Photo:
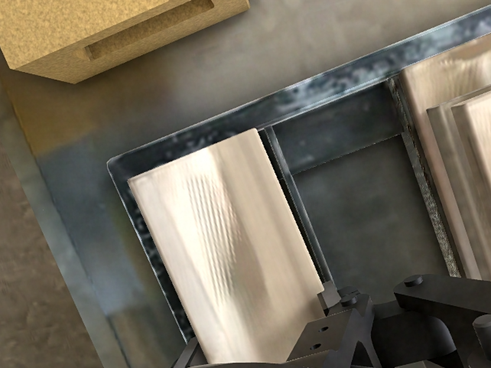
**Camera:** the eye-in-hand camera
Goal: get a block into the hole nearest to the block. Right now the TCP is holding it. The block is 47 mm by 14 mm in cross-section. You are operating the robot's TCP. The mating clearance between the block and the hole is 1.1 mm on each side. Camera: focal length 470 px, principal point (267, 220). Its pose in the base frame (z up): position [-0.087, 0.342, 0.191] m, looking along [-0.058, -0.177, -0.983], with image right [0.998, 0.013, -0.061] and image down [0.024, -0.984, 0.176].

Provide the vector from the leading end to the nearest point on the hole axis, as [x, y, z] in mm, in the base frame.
[0.8, 0.3, -0.1]
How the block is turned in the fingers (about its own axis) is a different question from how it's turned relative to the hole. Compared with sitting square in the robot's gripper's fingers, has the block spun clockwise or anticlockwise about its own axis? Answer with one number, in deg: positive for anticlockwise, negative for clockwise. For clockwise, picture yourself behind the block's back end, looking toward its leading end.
-10.5
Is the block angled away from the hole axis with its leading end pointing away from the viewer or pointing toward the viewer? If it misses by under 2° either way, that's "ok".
away
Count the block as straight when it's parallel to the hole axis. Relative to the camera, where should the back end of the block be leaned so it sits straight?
Away from the camera
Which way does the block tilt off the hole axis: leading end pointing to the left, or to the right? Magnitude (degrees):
left, 1.4°
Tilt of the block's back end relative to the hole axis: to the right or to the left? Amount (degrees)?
right, 1.4°
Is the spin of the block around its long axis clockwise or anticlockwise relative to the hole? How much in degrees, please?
clockwise, 14.7°
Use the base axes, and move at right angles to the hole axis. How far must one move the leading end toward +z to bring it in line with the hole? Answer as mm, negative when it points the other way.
-0.1
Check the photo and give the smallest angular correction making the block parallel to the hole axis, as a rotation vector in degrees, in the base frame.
[4, 2, -2]
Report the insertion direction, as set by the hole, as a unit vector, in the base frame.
[-0.37, 0.93, 0.00]
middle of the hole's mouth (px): (144, 29)
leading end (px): (192, 155)
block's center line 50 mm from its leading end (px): (249, 285)
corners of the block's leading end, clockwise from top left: (125, 179), (256, 126), (251, 133), (131, 183)
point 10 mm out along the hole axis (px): (156, 58)
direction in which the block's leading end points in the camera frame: [-0.39, -0.92, -0.06]
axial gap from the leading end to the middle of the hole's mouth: 44.5 mm
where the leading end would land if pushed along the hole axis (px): (142, 30)
